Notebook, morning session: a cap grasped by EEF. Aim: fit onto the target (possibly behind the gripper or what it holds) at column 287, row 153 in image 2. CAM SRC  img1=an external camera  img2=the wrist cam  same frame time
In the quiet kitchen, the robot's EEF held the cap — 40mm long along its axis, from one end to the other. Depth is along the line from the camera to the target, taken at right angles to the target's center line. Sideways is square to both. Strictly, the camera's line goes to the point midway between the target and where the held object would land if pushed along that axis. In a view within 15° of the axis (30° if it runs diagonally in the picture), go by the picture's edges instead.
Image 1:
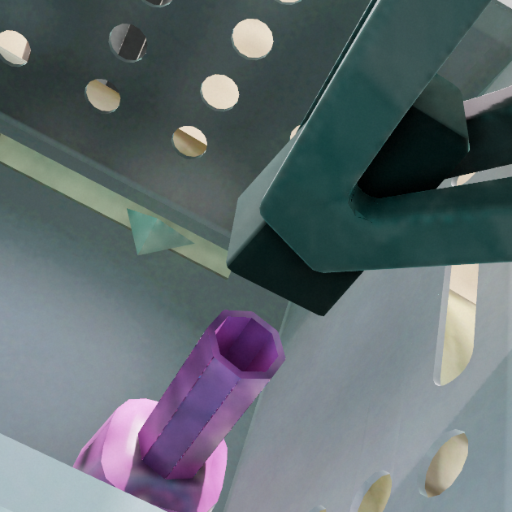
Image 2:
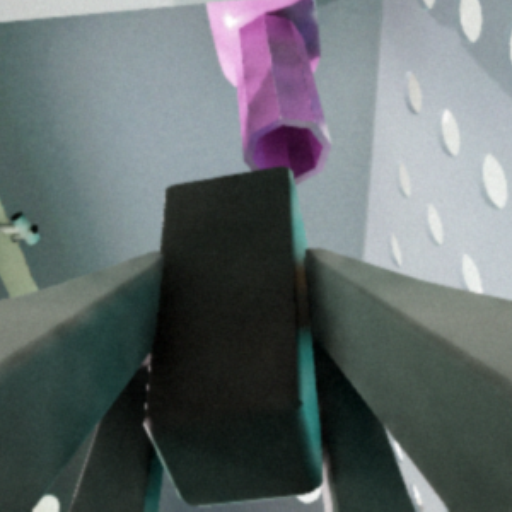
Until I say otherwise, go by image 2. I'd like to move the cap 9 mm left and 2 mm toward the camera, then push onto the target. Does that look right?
No. That move goes the wrong way. Tilt the cap's back end 2.7° right and 6.5° away from the camera, pivoting on its leading end. Shift the cap 9 mm right and 2 mm toward the camera. Then push it straight on.
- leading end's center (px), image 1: (281, 254)
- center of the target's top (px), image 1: (246, 343)
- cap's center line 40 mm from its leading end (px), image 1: (426, 90)
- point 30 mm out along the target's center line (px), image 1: (325, 234)
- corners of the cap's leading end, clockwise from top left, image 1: (239, 192), (330, 241), (325, 319), (224, 268)
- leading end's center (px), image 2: (239, 226)
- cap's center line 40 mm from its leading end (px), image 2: (237, 464)
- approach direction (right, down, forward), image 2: [-0.05, -0.64, 0.77]
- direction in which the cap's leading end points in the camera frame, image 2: [0.01, -0.55, 0.83]
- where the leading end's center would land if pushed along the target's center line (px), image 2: (235, 168)
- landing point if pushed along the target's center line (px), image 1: (248, 302)
